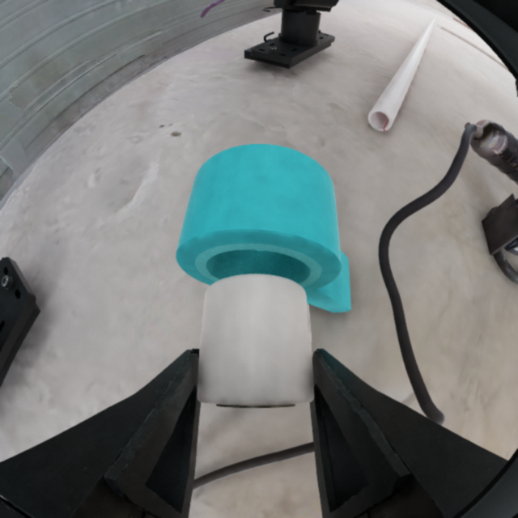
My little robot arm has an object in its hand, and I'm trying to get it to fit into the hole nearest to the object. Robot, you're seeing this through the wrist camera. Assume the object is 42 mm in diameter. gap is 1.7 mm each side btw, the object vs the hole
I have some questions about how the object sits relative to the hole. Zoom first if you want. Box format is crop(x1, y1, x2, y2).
crop(120, 180, 400, 460)
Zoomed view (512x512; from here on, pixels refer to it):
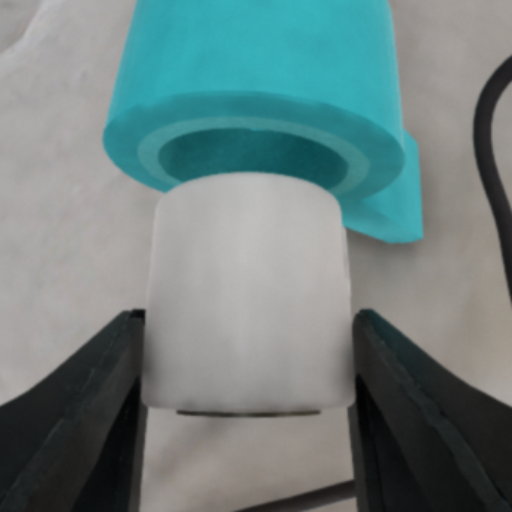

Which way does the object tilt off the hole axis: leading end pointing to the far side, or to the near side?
Far side

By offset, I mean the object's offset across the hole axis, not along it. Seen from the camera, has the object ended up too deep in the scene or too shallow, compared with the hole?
Too shallow

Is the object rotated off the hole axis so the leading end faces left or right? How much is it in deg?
Left, 4.0°

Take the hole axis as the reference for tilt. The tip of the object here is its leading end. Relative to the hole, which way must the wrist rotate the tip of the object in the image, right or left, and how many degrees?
Right, 4.0 degrees
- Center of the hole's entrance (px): (252, 169)
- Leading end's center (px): (248, 213)
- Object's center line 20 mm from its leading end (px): (248, 300)
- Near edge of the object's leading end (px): (250, 169)
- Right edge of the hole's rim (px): (346, 177)
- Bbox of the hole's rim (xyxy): [157, 128, 348, 198]
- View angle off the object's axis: 66.6°

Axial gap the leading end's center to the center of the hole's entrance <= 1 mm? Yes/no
No
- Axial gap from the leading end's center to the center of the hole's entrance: 1.16 cm
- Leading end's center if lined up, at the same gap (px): (248, 216)
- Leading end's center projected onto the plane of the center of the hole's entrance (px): (251, 166)
